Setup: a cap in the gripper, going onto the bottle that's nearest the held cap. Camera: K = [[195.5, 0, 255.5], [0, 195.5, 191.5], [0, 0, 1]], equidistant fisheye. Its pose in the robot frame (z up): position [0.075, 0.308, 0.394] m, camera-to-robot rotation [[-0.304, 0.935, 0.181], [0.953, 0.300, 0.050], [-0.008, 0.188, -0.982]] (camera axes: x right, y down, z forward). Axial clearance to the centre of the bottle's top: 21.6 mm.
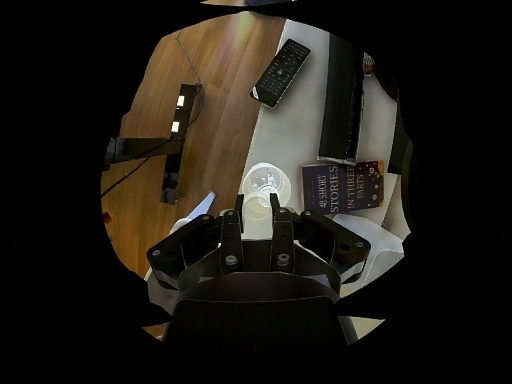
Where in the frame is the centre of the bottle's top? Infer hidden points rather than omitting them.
[268, 197]

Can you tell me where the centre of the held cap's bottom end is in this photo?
[257, 205]

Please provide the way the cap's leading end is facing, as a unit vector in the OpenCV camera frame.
[0.00, -0.26, 0.97]

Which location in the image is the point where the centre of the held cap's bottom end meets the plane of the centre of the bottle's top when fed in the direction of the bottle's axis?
[257, 200]

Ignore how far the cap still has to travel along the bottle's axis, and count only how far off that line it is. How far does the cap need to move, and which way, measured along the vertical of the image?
3 mm toward the top

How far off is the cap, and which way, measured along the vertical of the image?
3 mm toward the bottom

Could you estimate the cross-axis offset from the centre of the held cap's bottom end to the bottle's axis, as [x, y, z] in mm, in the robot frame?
[-6.8, 10.7, 0.0]

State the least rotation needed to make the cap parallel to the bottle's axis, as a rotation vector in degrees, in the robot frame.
[2, -4, 0]
